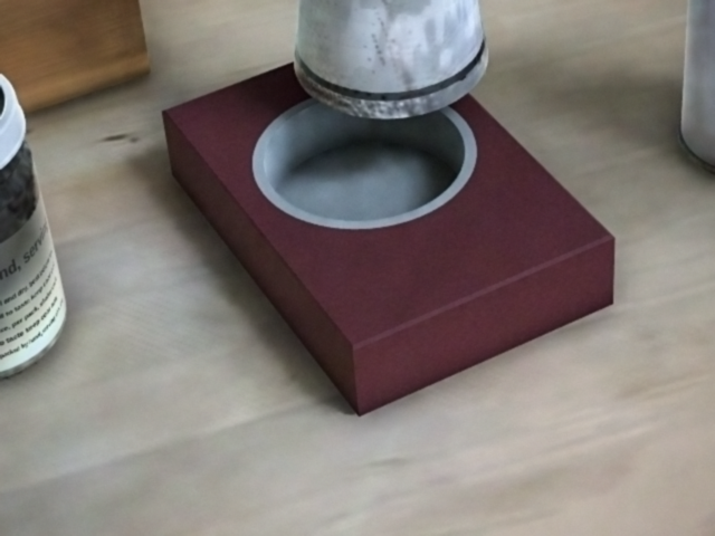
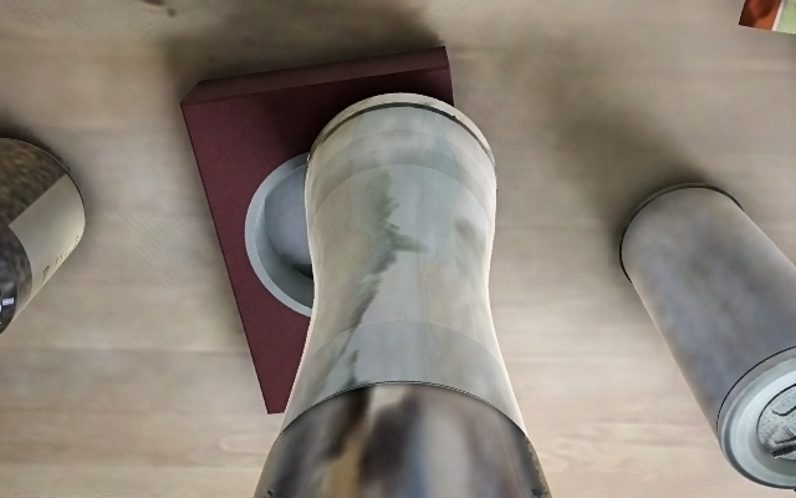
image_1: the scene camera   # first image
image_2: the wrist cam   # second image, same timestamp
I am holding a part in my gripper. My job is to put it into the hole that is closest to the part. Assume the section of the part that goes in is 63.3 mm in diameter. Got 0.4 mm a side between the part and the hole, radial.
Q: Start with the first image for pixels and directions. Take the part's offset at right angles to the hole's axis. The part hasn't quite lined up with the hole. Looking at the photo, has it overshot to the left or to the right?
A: It has overshot to the right.

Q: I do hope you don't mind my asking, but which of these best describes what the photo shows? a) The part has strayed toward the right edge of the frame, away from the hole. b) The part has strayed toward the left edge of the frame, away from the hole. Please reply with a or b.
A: a

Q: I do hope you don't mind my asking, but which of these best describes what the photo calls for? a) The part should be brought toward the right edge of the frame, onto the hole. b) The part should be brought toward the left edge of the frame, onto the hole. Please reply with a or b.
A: b

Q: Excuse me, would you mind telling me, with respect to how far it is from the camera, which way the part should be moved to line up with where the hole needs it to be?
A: Nearer the camera
